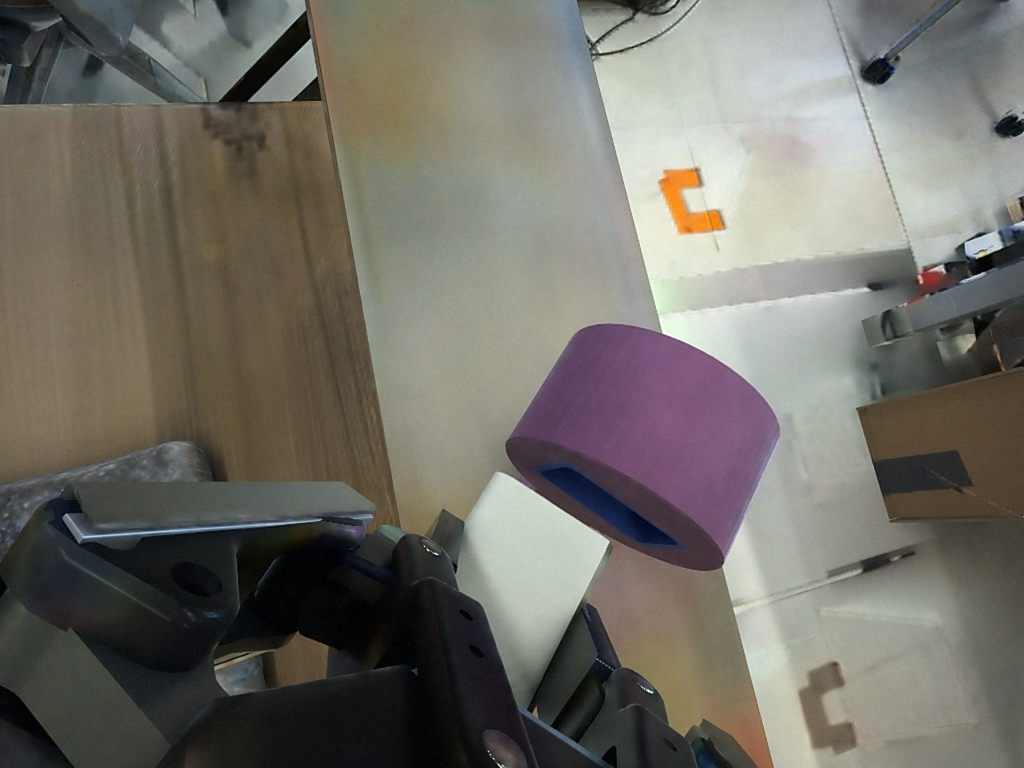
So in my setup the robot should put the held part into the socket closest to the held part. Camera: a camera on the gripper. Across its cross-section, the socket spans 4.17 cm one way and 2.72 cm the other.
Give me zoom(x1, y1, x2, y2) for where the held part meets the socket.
zoom(420, 260, 770, 610)
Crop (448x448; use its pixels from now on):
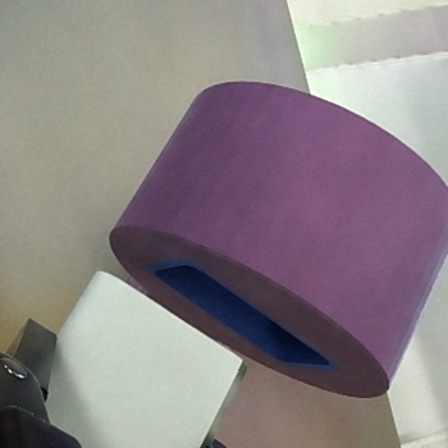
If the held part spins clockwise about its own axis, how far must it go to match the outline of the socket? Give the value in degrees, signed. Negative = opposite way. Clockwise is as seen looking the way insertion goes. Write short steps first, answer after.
Across its leading end, its midline runs from (92, 277) to (239, 369)
Matched to the socket, that would run from (96, 274) to (232, 370)
So it's rolled about 12° anticlockwise
Answer: +12
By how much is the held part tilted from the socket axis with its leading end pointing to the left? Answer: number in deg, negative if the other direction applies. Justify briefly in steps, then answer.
Leading end at (165, 323)
20 mm back along its center line: (119, 404)
If it were straight, that would be at (118, 404)
The difference has a component of 0.9 px to the right
At about 4.8 px/mm, that's 0.9 / 4.8 = 0.2 mm
Its back end leans asin(0.2 / 20) = 1° that way, so its leading end points to the left
Answer: +1
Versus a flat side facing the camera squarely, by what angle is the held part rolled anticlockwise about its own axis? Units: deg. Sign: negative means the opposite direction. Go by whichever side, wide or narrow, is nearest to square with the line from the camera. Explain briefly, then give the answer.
Across its leading end, its midline runs from (92, 277) to (239, 369)
Square to the camera, that would run from (91, 279) to (241, 368)
So it's rolled about 5° clockwise
Answer: -5
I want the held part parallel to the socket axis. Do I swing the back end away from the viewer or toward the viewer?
Away
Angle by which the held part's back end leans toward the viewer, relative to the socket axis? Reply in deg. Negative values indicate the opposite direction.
+3
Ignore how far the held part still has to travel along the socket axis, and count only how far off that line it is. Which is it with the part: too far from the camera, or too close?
Too close to the camera, 14.1 mm.
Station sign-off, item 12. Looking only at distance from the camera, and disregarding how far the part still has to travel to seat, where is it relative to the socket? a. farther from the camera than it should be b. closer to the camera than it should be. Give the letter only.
b
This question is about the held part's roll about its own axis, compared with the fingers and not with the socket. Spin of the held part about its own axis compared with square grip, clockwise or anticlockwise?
Anticlockwise
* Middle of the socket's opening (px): (238, 316)
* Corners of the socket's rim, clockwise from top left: (149, 271), (190, 263), (337, 366), (279, 361)
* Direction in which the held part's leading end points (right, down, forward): [0.50, -0.78, 0.38]
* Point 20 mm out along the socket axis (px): (198, 391)
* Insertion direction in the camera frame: [0.51, -0.79, 0.33]
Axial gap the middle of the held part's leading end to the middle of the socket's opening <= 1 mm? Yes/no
No
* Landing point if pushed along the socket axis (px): (194, 273)
